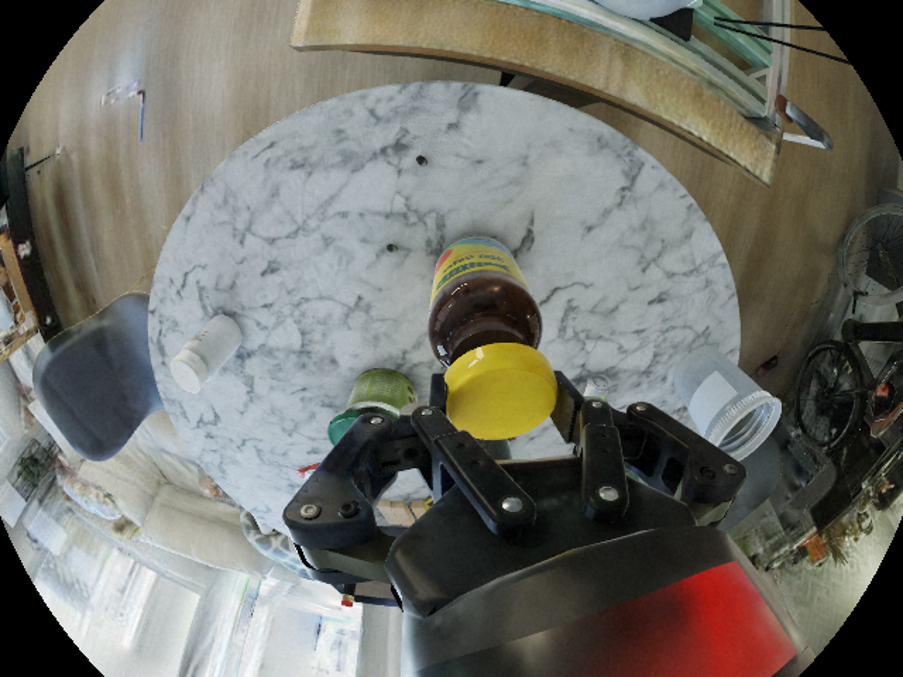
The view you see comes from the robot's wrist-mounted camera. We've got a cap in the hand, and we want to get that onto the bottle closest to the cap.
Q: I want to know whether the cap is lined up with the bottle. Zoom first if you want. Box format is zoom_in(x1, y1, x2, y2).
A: zoom_in(370, 240, 610, 480)
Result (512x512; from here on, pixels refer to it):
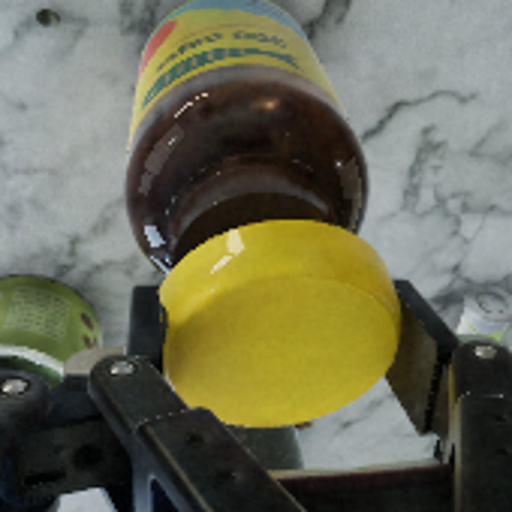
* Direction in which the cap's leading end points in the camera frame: [-0.03, -0.62, 0.78]
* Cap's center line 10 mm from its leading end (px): (280, 344)
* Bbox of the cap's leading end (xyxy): [153, 218, 391, 385]
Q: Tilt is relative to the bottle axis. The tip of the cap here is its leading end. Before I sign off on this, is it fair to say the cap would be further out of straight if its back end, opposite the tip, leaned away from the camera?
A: Yes
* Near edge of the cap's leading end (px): (260, 221)
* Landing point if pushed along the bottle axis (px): (261, 240)
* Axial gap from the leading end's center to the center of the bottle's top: 30.4 mm
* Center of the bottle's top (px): (259, 269)
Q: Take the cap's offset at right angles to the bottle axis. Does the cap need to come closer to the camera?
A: No.
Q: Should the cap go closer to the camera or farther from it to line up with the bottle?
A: Farther
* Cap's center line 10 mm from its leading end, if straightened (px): (279, 340)
